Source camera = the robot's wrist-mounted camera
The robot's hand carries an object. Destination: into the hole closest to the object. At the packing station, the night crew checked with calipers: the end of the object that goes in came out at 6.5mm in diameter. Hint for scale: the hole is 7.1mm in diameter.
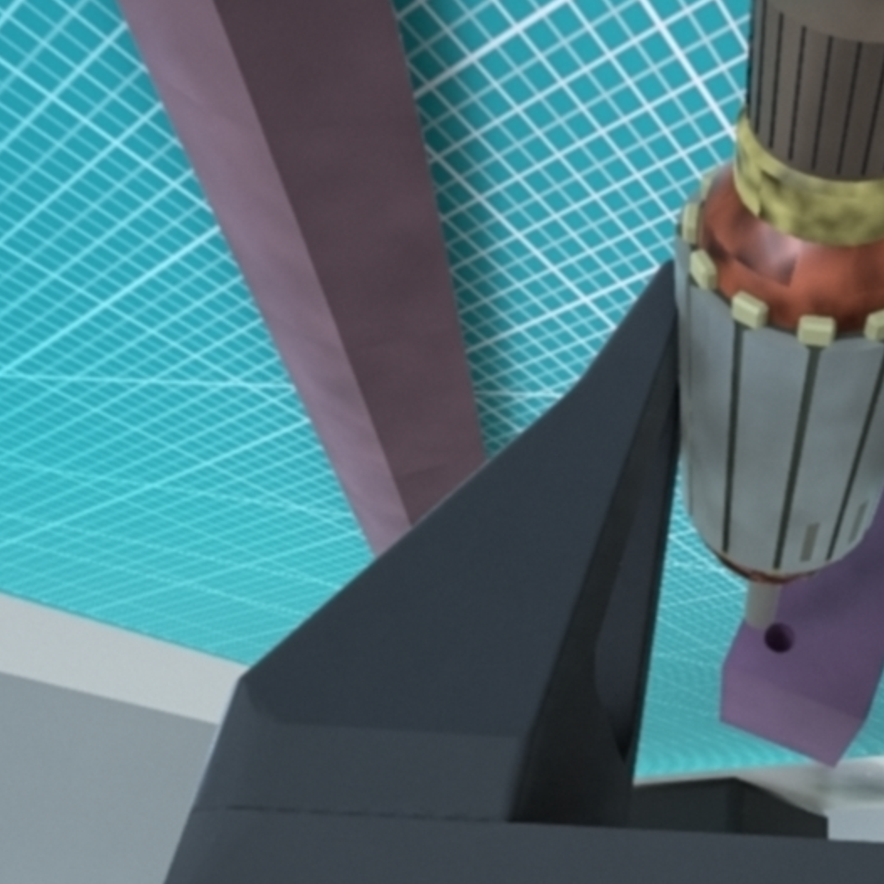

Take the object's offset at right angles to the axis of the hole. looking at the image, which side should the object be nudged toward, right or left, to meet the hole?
right

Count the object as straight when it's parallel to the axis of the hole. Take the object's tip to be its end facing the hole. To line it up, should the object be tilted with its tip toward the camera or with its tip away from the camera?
Tilt it 4° with its tip away from the camera.

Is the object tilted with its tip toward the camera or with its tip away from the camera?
It's tilted 4° with its tip toward the camera.
